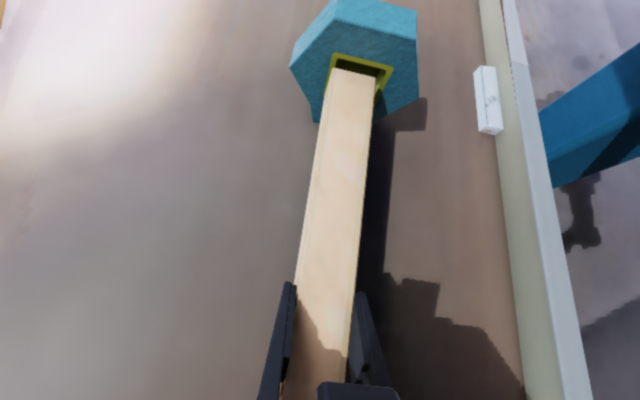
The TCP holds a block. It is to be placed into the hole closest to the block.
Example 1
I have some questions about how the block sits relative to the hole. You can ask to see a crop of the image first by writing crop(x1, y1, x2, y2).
crop(250, 20, 480, 250)
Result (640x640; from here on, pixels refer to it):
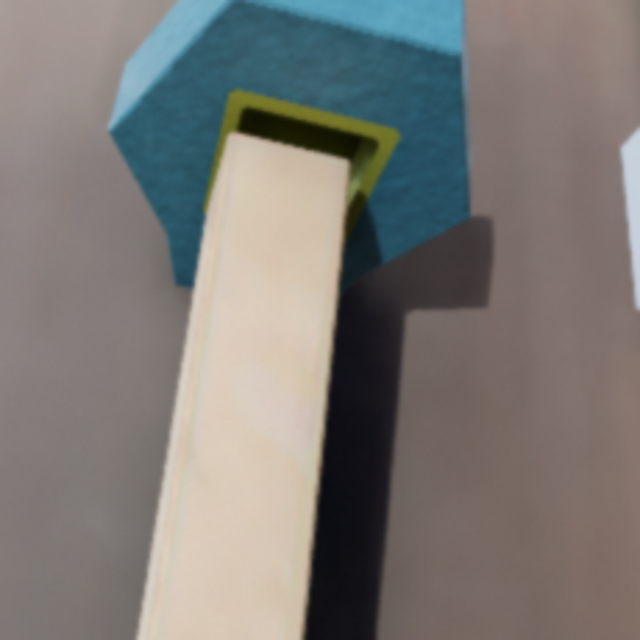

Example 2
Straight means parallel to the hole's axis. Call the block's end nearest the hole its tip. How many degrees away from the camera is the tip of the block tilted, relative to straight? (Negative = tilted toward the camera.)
-4.6°

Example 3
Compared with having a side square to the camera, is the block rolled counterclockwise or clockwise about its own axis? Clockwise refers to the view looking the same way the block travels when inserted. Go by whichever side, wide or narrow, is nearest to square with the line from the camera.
clockwise

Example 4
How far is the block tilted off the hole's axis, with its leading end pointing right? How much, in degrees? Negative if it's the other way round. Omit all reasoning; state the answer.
-0.7

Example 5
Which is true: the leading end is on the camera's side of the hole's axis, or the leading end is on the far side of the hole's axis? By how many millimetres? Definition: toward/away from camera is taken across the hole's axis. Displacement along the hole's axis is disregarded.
0.1 mm to the camera's side

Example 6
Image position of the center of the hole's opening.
[292, 177]

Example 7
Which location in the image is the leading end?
[274, 187]

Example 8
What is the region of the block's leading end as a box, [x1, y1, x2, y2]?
[206, 128, 353, 236]

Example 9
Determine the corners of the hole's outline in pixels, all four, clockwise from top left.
[242, 105], [381, 140], [334, 236], [216, 209]

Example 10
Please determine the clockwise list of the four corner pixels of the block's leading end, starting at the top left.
[229, 128], [353, 158], [312, 236], [206, 212]

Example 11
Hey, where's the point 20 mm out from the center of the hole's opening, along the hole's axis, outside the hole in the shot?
[284, 233]

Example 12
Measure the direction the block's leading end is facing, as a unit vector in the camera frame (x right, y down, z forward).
[0.14, -0.95, 0.28]

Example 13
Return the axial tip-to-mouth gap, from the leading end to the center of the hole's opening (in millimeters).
4.5

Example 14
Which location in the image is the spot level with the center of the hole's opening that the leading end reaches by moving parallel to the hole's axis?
[276, 175]

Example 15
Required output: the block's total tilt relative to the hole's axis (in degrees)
4.7
